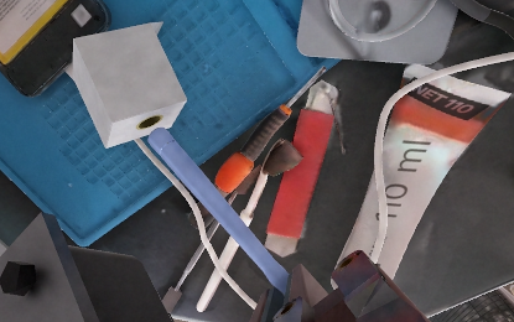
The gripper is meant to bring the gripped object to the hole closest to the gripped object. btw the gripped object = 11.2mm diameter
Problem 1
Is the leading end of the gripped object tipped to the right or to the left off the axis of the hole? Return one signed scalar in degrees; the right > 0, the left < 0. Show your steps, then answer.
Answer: Leading end at [155, 133]
50 mm back along its center line: [219, 207]
If it were straight, that would be at [198, 225]
The difference has a component of 25.4 px to the right
At about 2.12 px/mm, that's 25.4 / 2.12 = 12.0 mm
Its rear end leans asin(12.0 / 50) = 14° that way, so its leading end points to the left
=> -14
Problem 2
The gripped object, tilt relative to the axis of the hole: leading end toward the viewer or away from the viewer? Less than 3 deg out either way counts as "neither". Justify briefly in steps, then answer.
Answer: If it were straight, the gripped object would be seen about 74° from end-on
It's seen about 60° from end-on
Its rear end leans 74 - 60 = 14° toward the viewer, so its leading end points away from the viewer
=> Away
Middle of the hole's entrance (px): [149, 122]
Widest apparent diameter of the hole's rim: 24 px
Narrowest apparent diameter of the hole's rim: 8 px
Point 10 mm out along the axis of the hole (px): [158, 140]
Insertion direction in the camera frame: [-0.43, -0.90, 0.07]
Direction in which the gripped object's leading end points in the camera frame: [-0.62, -0.73, 0.30]
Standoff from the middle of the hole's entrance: 6.5 mm
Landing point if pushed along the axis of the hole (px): [150, 122]
